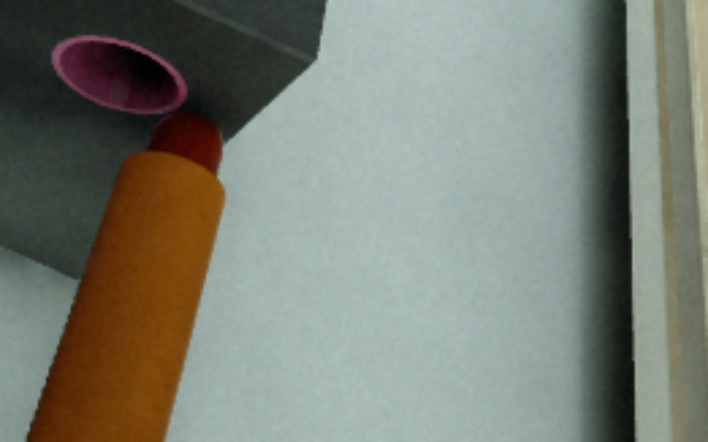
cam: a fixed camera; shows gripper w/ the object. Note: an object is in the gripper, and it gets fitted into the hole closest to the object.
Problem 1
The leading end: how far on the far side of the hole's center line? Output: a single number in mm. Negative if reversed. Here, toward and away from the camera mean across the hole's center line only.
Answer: 4
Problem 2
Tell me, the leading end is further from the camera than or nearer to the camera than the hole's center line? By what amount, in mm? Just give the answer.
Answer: further, 4 mm
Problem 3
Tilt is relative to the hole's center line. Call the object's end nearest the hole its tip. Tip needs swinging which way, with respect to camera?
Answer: Toward the camera.
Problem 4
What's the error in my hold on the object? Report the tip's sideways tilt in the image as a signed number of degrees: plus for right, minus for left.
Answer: 3°
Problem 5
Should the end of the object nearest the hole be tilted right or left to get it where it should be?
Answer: left
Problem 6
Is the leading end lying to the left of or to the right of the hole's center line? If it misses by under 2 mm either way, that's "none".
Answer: right
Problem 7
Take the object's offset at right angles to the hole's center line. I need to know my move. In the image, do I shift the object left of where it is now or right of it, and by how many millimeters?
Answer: Left of it, 8 mm
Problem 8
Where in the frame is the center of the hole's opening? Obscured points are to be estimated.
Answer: (118, 76)
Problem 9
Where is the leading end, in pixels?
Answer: (192, 127)
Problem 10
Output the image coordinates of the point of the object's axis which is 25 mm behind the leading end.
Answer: (127, 336)
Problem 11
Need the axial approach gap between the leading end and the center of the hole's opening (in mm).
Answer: 1 mm
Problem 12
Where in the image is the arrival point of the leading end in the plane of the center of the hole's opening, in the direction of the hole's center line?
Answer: (194, 118)
